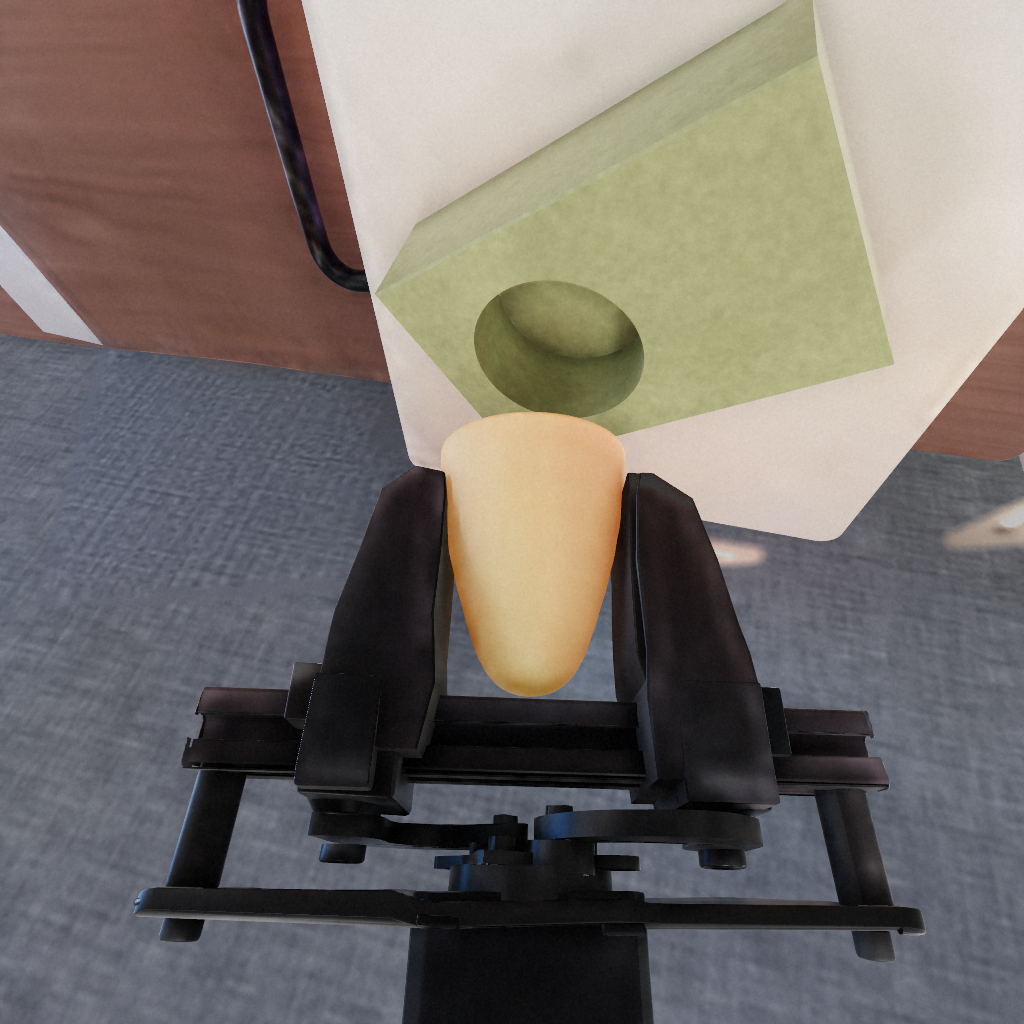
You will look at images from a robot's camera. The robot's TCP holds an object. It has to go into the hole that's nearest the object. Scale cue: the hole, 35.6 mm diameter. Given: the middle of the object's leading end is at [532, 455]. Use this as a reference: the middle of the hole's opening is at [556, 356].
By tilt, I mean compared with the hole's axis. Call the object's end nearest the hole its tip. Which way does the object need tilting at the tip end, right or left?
Right

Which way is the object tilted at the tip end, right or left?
Left
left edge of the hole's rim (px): [473, 332]
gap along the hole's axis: 23.5 mm
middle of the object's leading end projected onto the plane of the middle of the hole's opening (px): [556, 371]
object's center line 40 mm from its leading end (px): [529, 669]
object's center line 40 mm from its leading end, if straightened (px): [477, 648]
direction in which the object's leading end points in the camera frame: [0.02, -0.93, 0.36]

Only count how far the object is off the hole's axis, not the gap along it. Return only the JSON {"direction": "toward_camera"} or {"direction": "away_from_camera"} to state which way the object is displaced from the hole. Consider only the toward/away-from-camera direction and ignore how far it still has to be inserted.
{"direction": "away_from_camera"}

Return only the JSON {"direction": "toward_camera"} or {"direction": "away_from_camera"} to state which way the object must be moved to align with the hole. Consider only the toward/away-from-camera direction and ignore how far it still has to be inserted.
{"direction": "toward_camera"}

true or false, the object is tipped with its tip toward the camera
true
